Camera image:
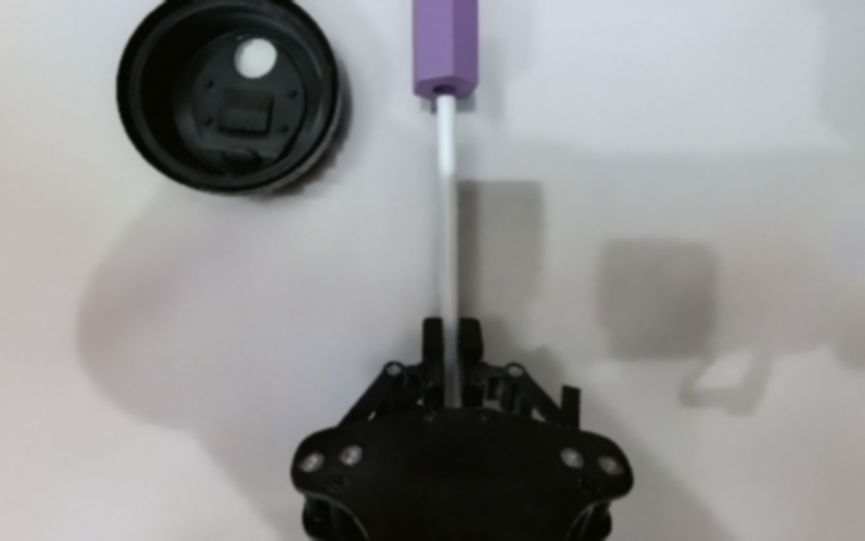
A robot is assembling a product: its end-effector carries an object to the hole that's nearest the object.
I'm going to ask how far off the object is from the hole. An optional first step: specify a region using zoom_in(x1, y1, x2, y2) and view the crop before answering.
zoom_in(370, 40, 540, 210)
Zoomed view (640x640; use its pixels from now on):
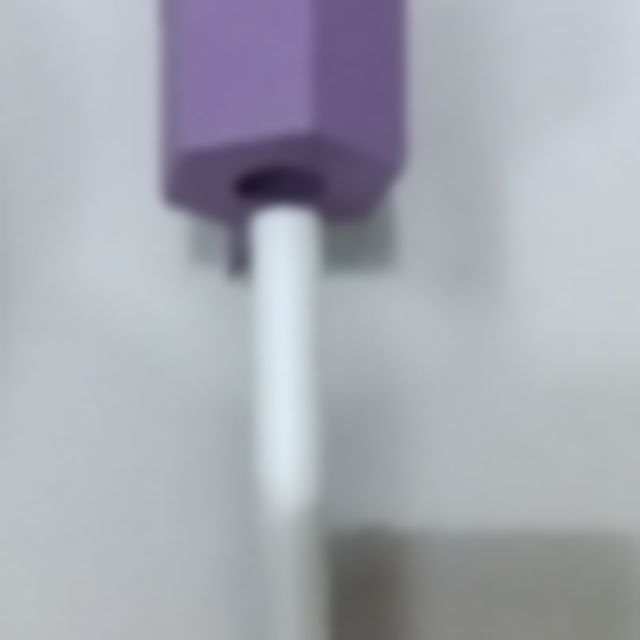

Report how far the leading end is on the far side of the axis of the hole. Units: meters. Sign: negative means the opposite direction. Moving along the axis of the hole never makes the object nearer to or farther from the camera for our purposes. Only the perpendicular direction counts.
0.0016

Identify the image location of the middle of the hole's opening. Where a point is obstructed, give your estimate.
(281, 186)

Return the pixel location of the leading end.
(285, 220)

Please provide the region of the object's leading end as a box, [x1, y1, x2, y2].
[250, 207, 320, 233]

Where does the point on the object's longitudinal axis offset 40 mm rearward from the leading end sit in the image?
(287, 594)

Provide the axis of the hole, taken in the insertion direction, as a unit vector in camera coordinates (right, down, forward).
[-0.01, -1.00, -0.01]

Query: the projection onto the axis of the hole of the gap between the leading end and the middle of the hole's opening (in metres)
0.0030 m

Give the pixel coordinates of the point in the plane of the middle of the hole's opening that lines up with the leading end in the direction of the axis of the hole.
(285, 192)

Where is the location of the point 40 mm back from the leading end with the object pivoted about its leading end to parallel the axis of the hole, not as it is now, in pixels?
(288, 593)

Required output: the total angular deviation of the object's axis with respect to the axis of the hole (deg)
2°
